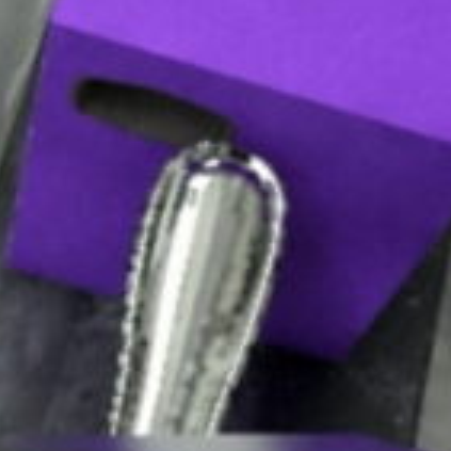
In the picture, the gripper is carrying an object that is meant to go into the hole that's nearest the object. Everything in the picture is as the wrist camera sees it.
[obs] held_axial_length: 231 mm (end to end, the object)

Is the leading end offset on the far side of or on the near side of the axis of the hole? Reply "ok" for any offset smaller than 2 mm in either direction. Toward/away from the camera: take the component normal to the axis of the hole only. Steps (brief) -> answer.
Leading end at (231,151), hole at (152,115)
Gap along the axis ≈ 1.7 mm
Pushed straight in, it lands at (233,141)
Its miss has a component of 5.2 px to the far side
Scale that way ≈ 4.26 px/mm
Offset = 5.2 / 4.26 = 1.2 mm
Final answer: ok
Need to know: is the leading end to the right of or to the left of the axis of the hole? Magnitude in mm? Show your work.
Leading end at (231,151), hole at (152,115)
Gap along the axis ≈ 1.7 mm
Pushed straight in, it lands at (233,141)
Its miss has a component of 85.1 px right
Scale that way ≈ 7.07 px/mm
Offset = 85.1 / 7.07 = 12.0 mm
Final answer: 12.0 mm right
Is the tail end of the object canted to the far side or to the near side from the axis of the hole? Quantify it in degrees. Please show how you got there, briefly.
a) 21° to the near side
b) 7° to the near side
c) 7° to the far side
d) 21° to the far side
If it were straight, the object would be seen about 55° from end-on
It's seen about 62° from end-on
Its tail end leans 62 - 55 = 7° to the far side, so its leading end points to the near side
Final answer: c
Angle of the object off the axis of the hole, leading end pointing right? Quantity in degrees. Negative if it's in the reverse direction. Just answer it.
0
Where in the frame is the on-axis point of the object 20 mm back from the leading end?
(198,279)
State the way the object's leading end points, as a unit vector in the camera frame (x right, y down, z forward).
[0.25, -0.94, 0.23]
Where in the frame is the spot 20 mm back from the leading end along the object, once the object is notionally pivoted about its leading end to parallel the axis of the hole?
(202,271)
